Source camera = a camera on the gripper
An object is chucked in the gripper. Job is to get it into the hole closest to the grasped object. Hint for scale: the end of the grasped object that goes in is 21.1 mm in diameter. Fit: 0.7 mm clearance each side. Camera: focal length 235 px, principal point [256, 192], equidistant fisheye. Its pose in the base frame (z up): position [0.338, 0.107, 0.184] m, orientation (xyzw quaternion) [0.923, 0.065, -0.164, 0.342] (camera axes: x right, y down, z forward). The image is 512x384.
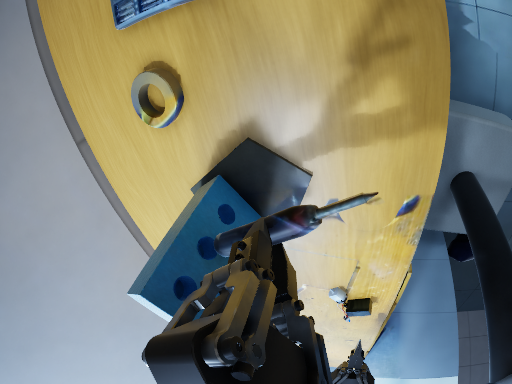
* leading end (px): [220, 246]
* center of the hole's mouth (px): [207, 248]
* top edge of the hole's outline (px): [204, 236]
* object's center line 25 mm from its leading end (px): [241, 239]
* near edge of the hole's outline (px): [197, 251]
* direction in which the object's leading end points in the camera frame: [-0.76, 0.35, 0.55]
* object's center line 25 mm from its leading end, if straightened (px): [239, 240]
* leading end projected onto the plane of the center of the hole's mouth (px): [208, 249]

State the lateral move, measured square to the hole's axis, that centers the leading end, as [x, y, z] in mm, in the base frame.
[-0.9, 0.9, -1.1]

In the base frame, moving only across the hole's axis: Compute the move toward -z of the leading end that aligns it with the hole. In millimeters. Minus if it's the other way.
1.1

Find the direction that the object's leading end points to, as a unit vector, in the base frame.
[-0.77, -0.63, 0.08]

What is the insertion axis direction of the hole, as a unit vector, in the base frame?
[-0.73, -0.68, 0.00]

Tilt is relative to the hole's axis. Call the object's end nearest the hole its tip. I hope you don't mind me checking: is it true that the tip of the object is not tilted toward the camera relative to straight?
No

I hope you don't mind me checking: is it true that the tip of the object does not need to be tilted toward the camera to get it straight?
Yes

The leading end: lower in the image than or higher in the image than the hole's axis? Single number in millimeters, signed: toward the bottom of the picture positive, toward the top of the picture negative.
1.7
